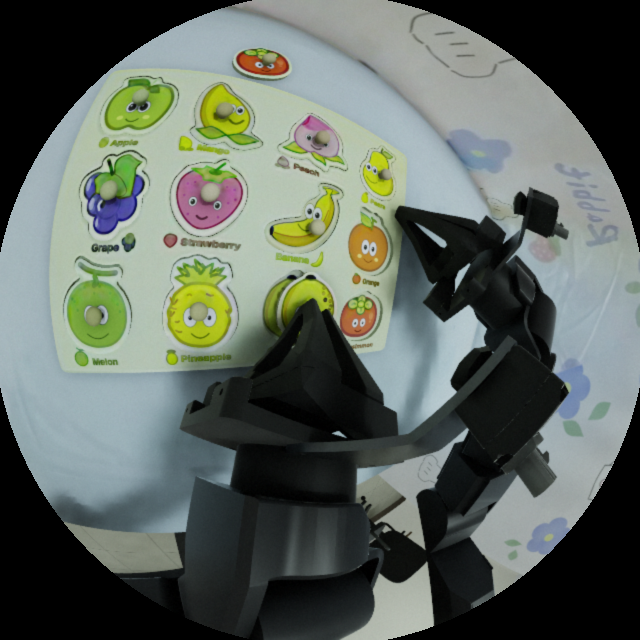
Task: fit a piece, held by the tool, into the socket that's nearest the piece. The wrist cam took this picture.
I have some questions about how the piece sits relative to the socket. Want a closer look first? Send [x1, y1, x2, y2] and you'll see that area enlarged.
[210, 230, 370, 390]
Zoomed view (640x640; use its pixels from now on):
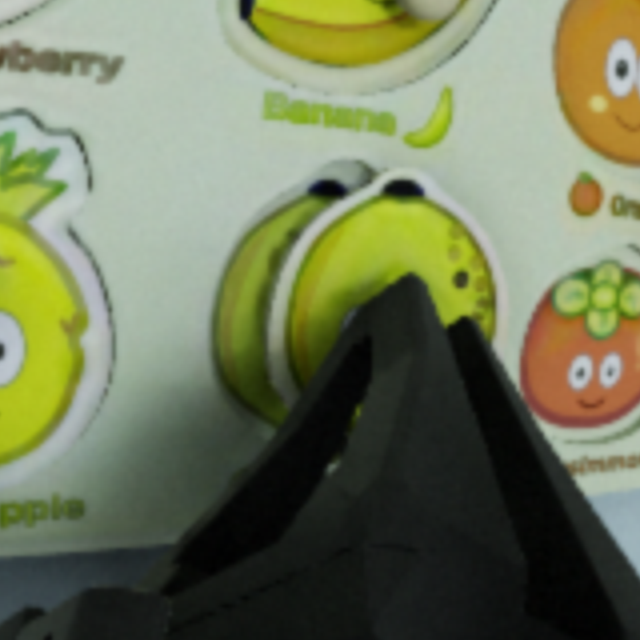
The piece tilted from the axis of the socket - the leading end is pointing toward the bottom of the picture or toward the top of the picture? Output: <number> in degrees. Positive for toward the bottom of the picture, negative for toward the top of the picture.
+0.8
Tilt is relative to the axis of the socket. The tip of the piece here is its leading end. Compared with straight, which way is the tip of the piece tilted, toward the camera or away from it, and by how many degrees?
Away from the camera, 6.5°
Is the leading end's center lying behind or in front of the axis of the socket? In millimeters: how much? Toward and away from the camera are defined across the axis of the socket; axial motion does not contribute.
9.0 mm behind
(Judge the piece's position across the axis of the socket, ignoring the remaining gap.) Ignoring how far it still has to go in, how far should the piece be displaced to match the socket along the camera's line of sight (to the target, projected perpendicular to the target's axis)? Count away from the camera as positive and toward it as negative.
-9.0 mm
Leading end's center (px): [387, 323]
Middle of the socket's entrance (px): [334, 318]
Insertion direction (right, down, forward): [-0.54, -0.24, 0.81]
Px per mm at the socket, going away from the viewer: 4.7
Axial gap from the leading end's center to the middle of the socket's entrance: 3.8 mm
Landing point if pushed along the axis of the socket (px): [377, 319]
